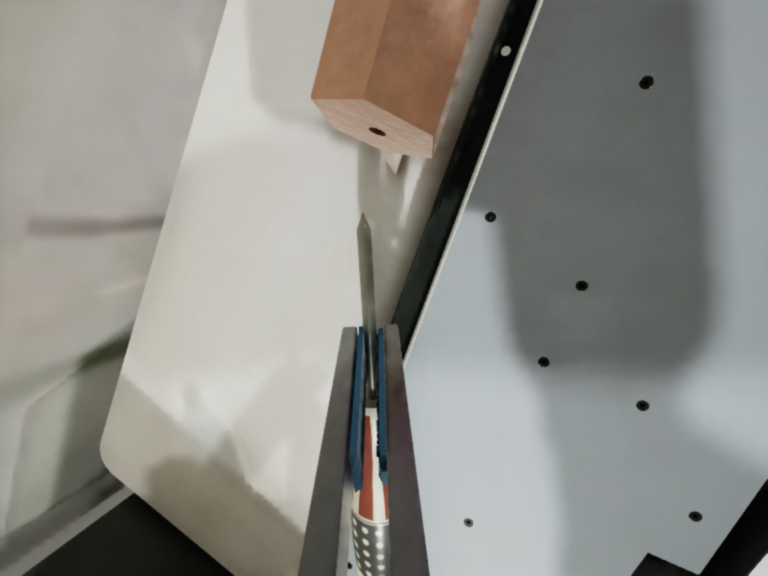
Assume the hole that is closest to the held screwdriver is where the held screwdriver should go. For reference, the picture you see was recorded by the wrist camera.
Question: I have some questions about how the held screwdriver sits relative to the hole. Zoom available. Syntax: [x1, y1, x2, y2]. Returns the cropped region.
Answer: [220, 70, 440, 290]
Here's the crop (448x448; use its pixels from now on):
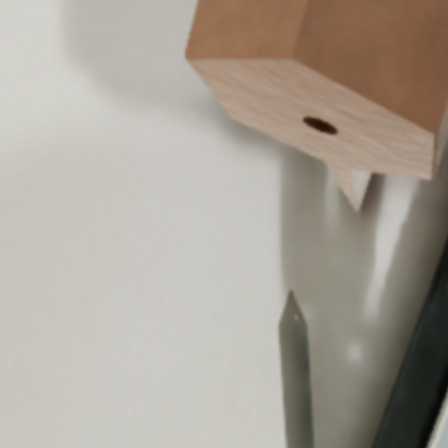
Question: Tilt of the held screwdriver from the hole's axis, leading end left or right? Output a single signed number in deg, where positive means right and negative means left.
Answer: -21
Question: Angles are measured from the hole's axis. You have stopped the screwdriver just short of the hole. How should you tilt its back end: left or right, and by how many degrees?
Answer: Left, 21°
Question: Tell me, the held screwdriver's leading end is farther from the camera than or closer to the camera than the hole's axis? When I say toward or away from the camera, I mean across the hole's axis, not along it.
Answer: farther
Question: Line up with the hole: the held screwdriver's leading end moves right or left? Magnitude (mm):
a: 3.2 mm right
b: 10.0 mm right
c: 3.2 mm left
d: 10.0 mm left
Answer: c
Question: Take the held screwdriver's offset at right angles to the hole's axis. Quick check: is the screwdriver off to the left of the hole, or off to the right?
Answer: It's off to the right.
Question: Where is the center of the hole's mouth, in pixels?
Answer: (320, 125)
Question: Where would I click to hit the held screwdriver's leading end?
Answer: (290, 286)
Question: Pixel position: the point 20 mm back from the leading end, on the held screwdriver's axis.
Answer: (296, 393)
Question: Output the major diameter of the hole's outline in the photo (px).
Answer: 38 px
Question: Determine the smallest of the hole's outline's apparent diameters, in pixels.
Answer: 11 px
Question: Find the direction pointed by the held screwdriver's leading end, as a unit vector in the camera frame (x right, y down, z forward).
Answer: [-0.04, -0.97, -0.23]
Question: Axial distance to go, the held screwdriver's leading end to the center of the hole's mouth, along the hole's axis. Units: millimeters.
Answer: 27.3 mm
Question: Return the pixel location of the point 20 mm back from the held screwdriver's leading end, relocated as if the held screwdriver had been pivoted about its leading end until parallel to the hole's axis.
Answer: (259, 389)
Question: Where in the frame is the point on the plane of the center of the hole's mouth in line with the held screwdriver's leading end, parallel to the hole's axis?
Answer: (336, 136)
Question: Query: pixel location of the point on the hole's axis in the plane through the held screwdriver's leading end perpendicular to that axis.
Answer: (274, 280)
